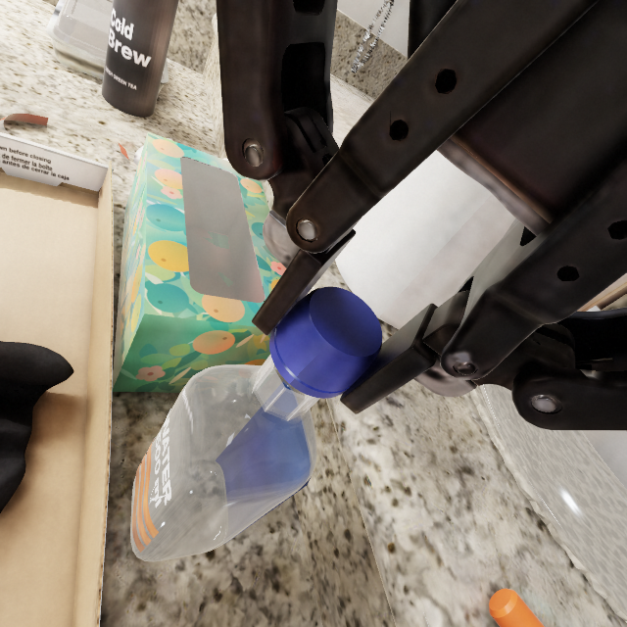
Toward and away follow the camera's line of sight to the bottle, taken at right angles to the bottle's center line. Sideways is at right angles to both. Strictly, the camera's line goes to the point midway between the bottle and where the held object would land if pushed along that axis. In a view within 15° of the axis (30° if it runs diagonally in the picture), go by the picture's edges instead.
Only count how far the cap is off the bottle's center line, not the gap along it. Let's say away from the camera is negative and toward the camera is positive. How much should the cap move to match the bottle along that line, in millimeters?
-10.1 mm

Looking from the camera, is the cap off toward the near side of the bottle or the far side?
Near side

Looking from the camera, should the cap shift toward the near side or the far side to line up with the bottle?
Far side

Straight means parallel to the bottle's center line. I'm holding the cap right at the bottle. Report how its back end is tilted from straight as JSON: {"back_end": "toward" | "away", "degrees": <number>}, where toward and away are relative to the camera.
{"back_end": "toward", "degrees": 4}
